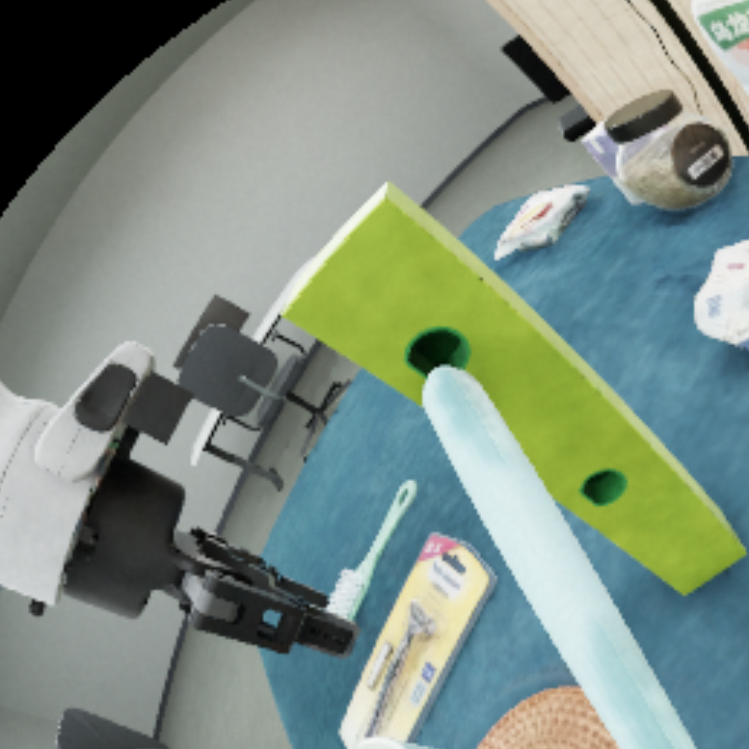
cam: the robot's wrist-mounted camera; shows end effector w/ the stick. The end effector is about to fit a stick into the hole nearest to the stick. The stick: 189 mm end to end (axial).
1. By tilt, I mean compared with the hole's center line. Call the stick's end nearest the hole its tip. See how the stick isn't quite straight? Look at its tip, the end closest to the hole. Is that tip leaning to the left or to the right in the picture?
Left
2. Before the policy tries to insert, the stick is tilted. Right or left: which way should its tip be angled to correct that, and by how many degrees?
Right, 13 degrees
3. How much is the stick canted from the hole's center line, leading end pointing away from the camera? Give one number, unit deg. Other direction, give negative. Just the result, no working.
-15
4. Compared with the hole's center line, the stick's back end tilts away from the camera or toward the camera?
Away
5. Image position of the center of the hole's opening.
[437, 356]
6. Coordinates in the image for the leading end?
[440, 376]
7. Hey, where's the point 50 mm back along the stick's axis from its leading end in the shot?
[527, 529]
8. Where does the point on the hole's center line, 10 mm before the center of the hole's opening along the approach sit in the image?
[440, 373]
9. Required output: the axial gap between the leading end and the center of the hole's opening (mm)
11.4 mm
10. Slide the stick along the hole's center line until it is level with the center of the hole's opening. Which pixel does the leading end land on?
[436, 357]
